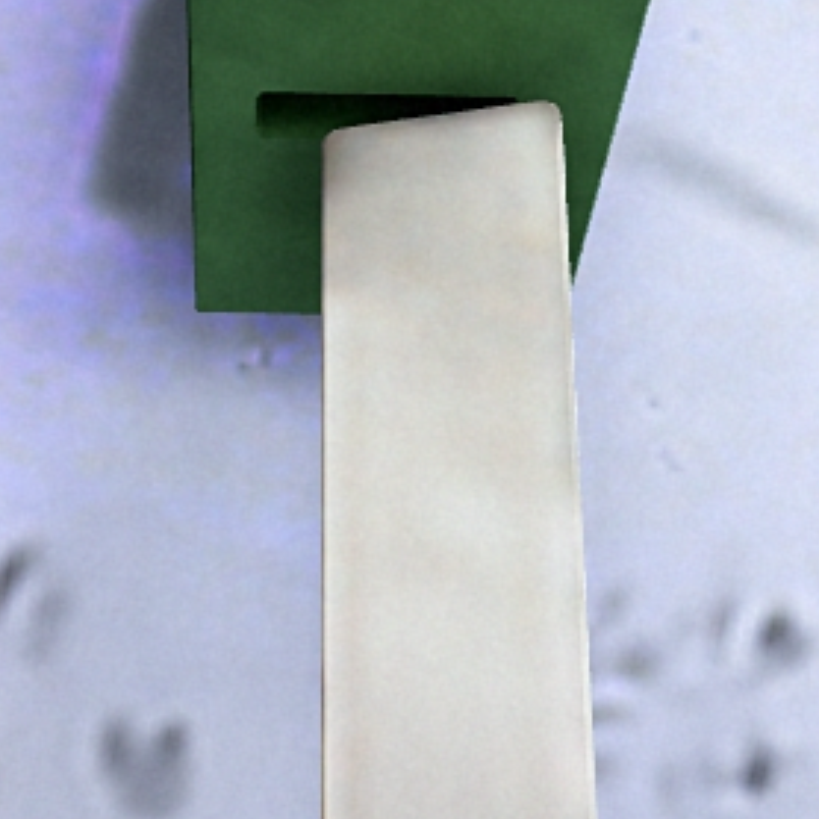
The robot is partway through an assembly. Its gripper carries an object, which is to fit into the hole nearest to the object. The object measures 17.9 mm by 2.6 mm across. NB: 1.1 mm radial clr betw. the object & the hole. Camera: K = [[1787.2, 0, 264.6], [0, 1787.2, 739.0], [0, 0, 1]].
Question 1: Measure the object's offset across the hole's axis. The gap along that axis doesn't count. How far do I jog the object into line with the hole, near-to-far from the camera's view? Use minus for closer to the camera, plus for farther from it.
+2.0 mm
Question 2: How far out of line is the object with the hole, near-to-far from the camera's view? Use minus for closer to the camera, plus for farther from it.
-2.0 mm
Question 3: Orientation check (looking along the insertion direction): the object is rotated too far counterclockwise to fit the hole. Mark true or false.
True
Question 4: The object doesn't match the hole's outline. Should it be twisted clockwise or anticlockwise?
clockwise
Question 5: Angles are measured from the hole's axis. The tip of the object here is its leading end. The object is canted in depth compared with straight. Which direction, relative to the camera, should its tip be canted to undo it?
Away from the camera
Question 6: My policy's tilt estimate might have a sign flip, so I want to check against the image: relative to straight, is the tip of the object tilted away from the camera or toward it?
The tip is tilted toward the camera.
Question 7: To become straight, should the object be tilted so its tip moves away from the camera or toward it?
It should be tilted so its tip moves away from the camera.
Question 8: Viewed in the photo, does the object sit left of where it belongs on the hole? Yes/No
No
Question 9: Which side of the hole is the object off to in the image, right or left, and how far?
Right, 4.1 mm
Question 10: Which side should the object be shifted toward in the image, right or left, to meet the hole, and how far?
Left, 4.1 mm
